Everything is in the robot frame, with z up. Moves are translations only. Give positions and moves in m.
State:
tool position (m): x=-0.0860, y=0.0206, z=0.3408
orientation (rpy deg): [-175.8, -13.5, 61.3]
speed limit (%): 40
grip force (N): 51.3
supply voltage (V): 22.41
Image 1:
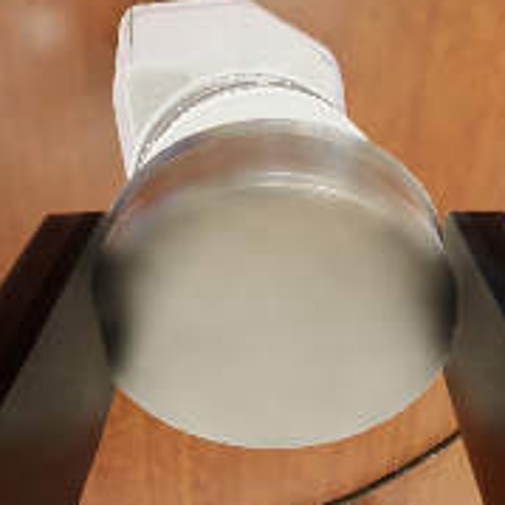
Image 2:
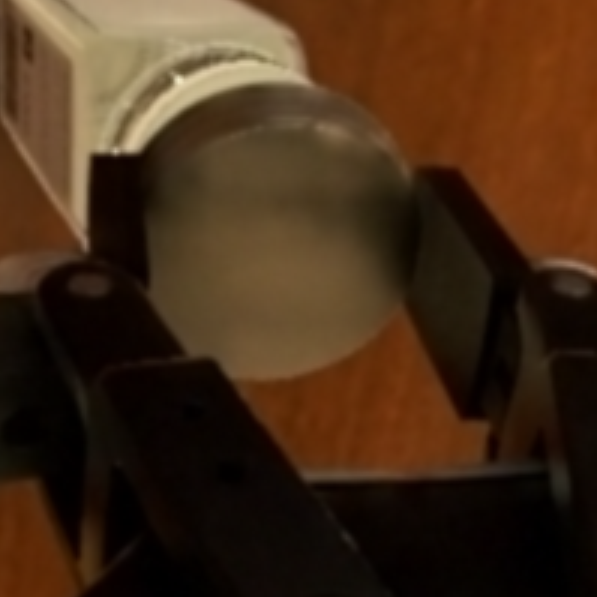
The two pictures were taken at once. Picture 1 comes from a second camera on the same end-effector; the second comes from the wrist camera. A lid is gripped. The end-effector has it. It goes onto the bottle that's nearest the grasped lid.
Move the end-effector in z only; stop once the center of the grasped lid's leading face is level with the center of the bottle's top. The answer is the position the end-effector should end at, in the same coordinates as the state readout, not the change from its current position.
x=-0.0860, y=0.0206, z=0.3291
